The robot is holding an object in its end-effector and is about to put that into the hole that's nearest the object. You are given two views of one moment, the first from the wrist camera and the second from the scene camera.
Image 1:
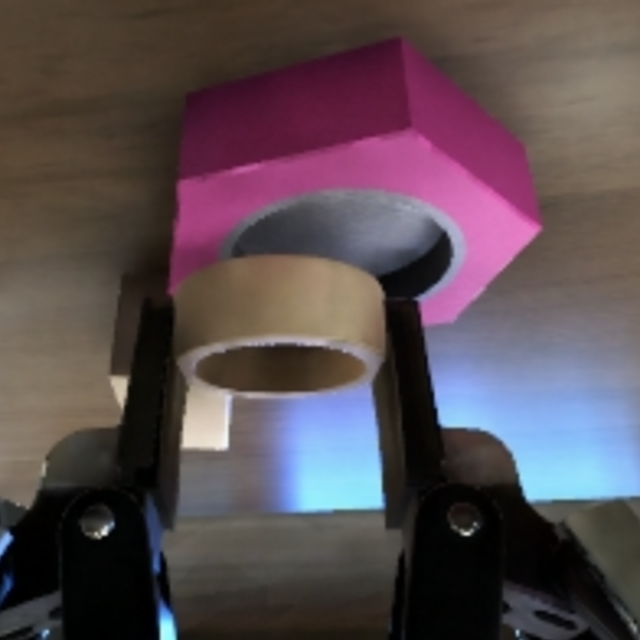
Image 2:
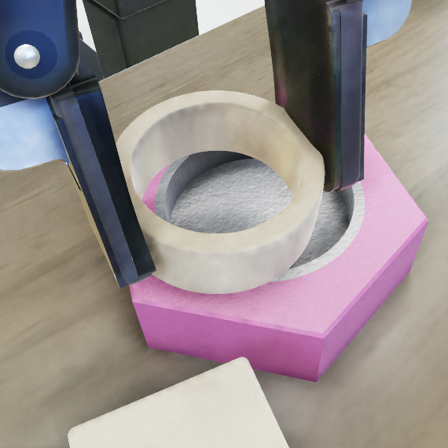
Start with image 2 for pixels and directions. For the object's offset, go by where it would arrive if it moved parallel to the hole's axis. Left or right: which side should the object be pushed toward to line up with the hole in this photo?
right
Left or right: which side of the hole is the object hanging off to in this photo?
left
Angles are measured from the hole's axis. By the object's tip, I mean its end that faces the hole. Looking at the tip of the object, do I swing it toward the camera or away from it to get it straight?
Toward
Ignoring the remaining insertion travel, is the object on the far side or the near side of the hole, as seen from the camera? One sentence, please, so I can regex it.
It is on the near side.
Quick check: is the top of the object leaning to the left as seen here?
No.
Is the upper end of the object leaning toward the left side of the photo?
No
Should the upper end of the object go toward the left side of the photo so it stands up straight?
Yes
